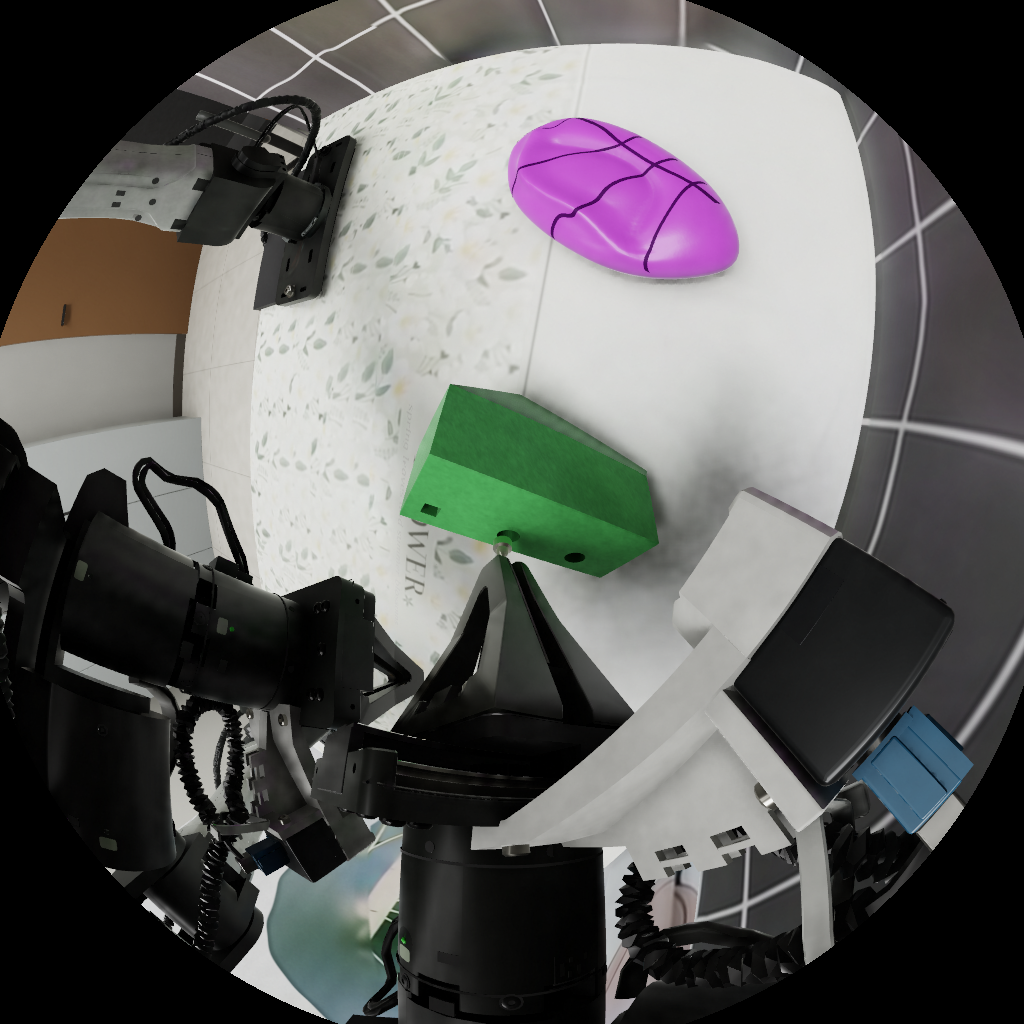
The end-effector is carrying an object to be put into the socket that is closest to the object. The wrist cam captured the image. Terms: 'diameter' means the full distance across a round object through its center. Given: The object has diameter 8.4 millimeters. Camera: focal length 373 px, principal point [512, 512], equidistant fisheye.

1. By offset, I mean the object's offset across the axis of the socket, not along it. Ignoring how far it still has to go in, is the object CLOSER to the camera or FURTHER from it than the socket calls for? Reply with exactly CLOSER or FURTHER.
CLOSER
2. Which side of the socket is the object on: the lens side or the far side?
the lens side
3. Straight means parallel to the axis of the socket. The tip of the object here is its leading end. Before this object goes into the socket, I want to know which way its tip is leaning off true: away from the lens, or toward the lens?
Away from the lens
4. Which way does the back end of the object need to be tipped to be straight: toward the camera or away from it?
The back end needs to be tipped away from the camera.
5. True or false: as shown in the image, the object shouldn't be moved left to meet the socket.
True
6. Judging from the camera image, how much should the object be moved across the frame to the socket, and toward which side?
2.5 mm toward the right
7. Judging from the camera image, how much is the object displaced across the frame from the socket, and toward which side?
2.5 mm toward the left
